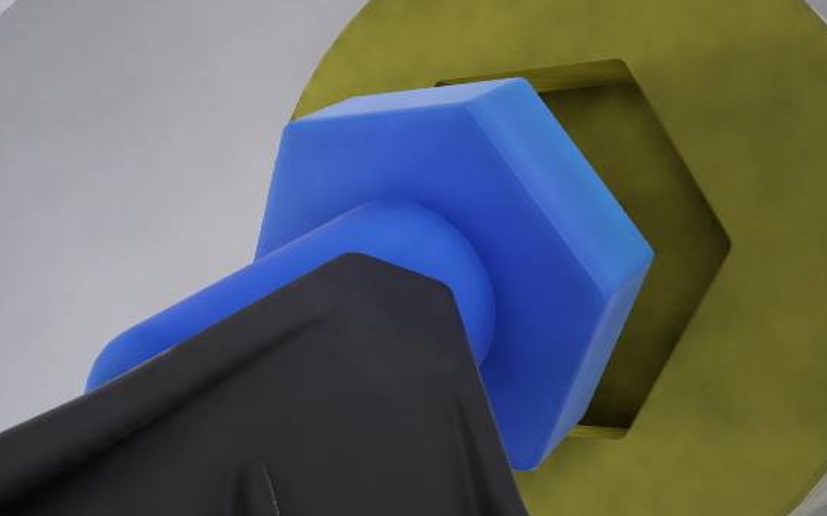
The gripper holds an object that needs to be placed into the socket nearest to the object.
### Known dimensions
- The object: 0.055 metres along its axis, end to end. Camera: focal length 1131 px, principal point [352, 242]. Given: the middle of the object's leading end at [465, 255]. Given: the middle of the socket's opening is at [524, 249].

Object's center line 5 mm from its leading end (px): [445, 268]
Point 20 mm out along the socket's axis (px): [447, 239]
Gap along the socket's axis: 12 mm
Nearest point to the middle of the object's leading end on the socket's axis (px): [480, 243]
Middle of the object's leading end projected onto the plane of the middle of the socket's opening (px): [510, 259]
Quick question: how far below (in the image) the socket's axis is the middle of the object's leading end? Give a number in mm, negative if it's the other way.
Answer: 2
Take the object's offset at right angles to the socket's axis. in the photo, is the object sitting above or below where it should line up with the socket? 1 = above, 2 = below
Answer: 2
